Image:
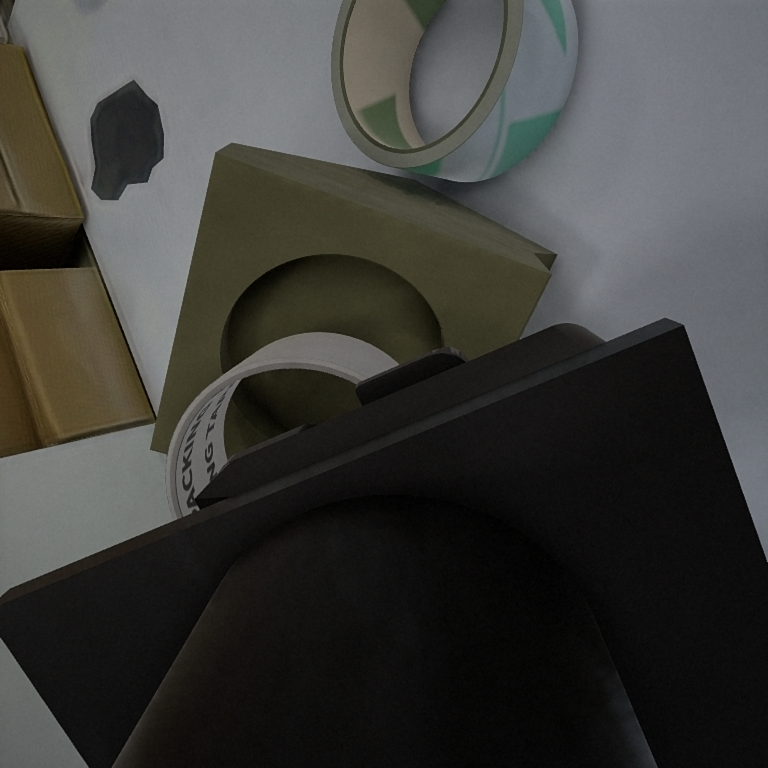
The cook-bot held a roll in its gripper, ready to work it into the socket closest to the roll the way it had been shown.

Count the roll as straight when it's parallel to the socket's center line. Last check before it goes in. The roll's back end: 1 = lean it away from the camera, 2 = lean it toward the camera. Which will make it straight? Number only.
1
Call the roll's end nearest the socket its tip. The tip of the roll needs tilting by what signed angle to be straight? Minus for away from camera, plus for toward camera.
+13°
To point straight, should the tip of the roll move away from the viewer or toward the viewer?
toward
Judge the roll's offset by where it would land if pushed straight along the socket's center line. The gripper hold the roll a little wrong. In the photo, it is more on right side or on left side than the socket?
Left side
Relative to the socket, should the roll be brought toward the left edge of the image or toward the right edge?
It should be brought toward the right edge.
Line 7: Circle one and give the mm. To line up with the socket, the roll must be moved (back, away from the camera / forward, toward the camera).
Forward, toward the camera, 26.9 mm
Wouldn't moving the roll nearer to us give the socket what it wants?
Yes
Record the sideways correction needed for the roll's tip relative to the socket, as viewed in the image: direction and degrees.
Left, 7°
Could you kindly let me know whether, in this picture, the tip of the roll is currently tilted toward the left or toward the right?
The tip is tilted toward the right.
